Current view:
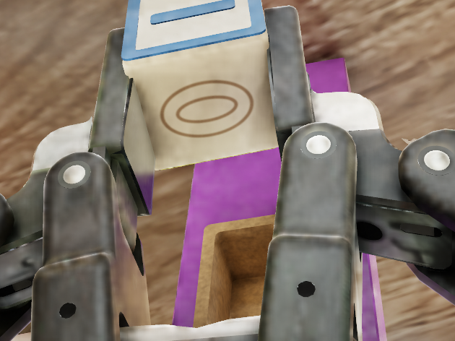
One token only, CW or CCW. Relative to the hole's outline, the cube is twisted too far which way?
CCW
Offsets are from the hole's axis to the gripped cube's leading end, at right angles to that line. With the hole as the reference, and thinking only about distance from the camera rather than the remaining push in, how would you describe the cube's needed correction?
Closer to the camera
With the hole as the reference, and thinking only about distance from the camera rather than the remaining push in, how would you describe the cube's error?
Further from the camera than the target
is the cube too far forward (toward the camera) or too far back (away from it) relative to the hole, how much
too far back, 15 mm
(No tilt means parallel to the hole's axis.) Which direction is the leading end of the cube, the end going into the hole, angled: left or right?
left
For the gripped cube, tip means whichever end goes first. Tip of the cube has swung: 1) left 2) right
1
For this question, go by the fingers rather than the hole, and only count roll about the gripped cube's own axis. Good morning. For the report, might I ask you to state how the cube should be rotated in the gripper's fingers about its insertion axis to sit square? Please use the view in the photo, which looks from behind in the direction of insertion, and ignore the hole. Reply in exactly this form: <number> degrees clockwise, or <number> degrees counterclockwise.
3 degrees clockwise
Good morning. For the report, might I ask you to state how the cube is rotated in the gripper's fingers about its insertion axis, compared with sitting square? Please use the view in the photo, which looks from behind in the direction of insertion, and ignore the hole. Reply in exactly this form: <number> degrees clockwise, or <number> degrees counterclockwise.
3 degrees counterclockwise
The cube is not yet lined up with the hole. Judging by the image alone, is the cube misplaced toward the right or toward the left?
Toward the left
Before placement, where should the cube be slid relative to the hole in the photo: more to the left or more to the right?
It should be slid more to the right.
